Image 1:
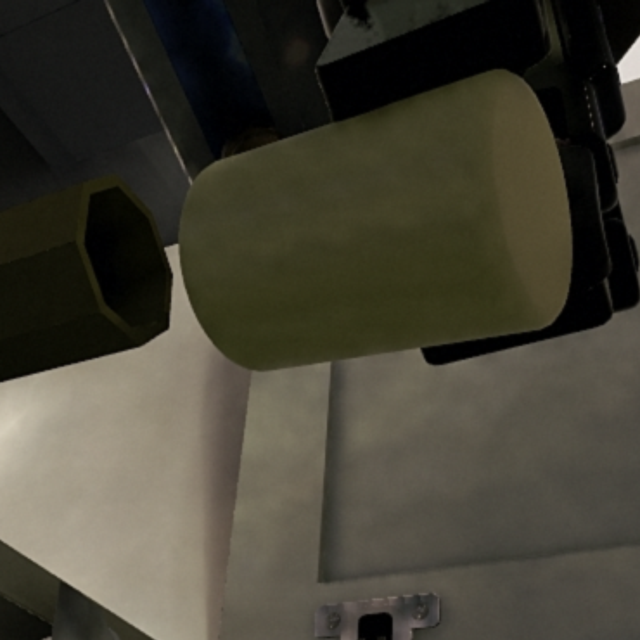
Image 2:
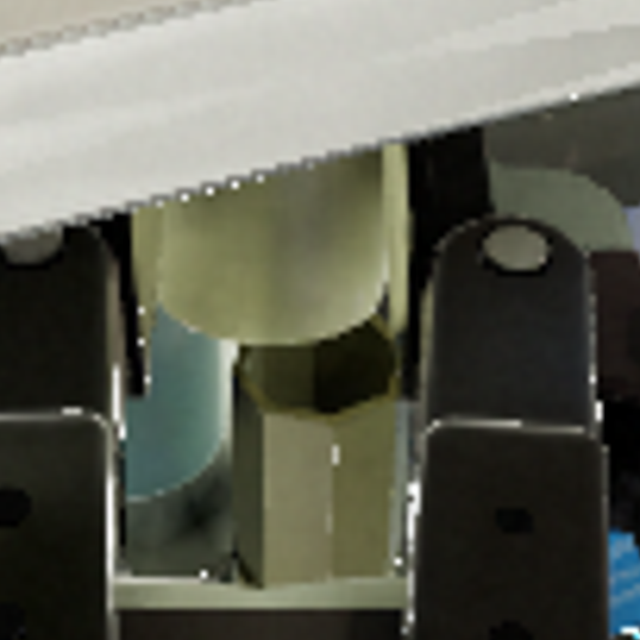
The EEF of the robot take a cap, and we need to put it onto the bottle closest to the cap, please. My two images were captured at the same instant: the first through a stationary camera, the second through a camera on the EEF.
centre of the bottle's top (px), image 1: [129, 258]
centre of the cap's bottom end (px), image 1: [241, 268]
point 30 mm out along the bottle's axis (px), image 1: [373, 184]
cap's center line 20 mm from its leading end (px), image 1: [398, 233]
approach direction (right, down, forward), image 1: [-0.89, 0.19, 0.42]
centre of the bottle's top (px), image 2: [321, 361]
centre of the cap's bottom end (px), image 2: [269, 292]
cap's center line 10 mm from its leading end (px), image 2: [271, 208]
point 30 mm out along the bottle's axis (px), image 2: [323, 142]
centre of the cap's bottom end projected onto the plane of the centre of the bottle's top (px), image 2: [271, 372]
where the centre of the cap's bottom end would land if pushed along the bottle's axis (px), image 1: [155, 292]
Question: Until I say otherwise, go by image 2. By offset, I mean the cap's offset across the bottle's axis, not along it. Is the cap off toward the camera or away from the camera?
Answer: toward the camera
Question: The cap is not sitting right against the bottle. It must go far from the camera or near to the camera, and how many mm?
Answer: Far from the camera, by 1.9 mm.
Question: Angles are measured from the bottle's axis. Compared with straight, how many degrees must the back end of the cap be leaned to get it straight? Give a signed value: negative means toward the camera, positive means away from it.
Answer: -12°
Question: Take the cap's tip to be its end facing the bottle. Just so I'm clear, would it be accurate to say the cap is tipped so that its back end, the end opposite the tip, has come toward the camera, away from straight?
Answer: No
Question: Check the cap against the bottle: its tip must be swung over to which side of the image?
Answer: Right
